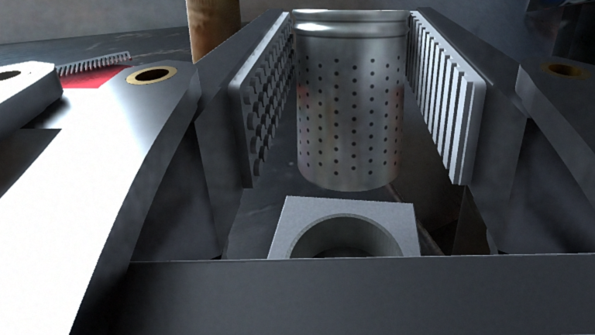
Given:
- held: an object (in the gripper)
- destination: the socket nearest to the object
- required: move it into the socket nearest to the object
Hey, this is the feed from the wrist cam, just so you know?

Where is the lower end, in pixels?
[349, 166]
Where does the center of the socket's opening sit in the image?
[344, 263]
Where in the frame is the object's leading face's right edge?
[400, 166]
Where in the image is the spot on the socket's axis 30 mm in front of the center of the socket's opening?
[345, 201]
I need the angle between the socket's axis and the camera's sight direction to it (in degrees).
35 deg
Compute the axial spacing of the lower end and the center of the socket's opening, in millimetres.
37.0 mm
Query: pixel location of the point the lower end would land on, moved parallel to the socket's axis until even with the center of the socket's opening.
[348, 241]
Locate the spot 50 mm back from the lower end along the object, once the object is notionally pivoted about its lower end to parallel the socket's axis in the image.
[352, 28]
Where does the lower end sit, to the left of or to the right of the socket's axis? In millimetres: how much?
right, 1.2 mm
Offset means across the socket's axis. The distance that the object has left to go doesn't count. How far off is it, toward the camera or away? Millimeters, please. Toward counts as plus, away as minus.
-8.8 mm
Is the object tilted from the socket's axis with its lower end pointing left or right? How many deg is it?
0 deg
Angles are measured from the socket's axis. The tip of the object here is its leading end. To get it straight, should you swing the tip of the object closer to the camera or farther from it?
farther
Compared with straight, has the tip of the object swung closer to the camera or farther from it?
closer
